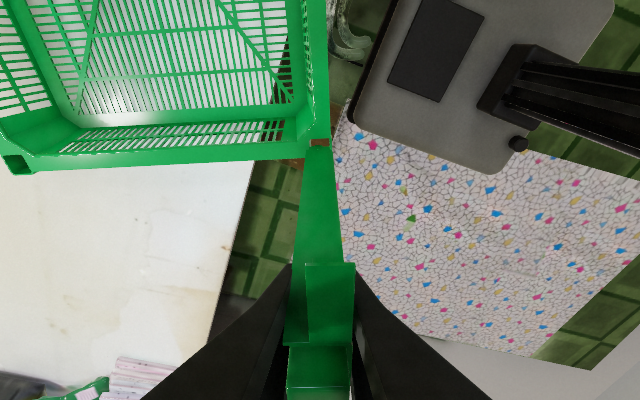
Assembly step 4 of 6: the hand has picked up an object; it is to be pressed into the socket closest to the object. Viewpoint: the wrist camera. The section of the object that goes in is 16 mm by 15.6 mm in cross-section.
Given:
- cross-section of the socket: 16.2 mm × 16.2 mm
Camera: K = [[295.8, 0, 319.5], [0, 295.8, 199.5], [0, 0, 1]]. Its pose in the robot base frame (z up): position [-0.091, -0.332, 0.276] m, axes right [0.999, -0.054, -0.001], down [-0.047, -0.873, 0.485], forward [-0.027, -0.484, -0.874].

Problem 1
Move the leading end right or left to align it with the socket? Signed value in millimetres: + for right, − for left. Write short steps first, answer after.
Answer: Leading end at [319, 156], socket at [320, 148]
Gap along the axis ≈ 9.8 mm
Pushed straight in, it lands at [319, 151]
Its miss has a component of 0.2 px left
Scale that way ≈ 1.28 px/mm
Offset = 0.2 / 1.28 = 0.2 mm
Final answer: 0.2
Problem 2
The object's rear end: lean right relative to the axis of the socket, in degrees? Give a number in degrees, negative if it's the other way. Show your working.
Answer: Leading end at [319, 156]
50 mm back along its center line: [319, 186]
If it were straight, that would be at [319, 185]
The difference has a component of 0.0 px left
At about 1.64 px/mm, that's 0.0 / 1.64 = 0.0 mm
Its rear end leans asin(0.0 / 50) = 0° that way
Final answer: 0
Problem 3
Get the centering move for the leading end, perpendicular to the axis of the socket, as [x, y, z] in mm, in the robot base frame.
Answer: [0.3, 2.5, 0.0]
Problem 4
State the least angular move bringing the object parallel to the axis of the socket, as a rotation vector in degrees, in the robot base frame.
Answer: [-1, 0, 0]
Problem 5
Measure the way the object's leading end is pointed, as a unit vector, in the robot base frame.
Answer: [0.00, 0.01, -1.00]
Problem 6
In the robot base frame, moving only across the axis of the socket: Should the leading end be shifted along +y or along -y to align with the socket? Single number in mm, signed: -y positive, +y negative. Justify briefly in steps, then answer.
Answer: Move right ≈ 0.2 mm, along [1.00, -0.06, 0.00]
Move to the far side ≈ -2.5 mm, along [-0.06, -1.00, 0.00]
y: 0.2 × -0.06 + -2.5 × -1.0 = 2.5 mm
Final answer: -2.5
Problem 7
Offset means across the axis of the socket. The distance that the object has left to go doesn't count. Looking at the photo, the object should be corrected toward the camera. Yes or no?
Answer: Yes
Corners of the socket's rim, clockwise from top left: [309, 139], [330, 138], [330, 157], [310, 158]
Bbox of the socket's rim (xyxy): [309, 138, 330, 158]
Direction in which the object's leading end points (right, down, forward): [0.00, -0.49, 0.87]
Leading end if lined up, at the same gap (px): [320, 153]
